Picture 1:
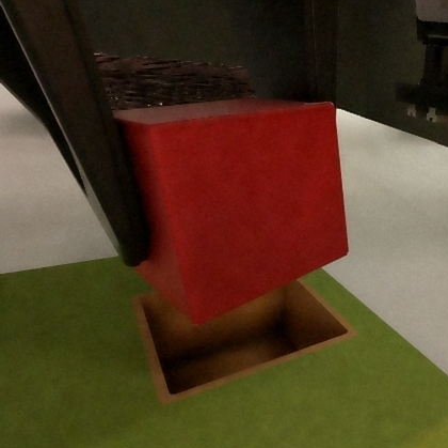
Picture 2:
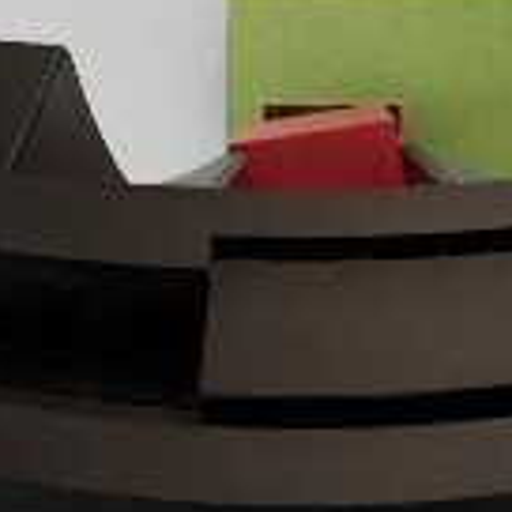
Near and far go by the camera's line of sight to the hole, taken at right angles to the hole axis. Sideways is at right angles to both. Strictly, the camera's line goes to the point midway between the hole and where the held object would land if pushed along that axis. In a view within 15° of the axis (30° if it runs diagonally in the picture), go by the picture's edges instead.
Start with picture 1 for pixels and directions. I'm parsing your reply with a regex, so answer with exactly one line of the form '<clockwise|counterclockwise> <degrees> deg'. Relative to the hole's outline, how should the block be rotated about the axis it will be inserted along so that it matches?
clockwise 10 deg
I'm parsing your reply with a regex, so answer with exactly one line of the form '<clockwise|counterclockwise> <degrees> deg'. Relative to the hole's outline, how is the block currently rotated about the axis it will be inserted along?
counterclockwise 10 deg
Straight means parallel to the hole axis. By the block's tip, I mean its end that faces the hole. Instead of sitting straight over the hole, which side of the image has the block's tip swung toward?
Right
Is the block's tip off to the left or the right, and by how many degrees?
The right, 9°
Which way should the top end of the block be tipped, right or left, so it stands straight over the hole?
It should be tipped right.
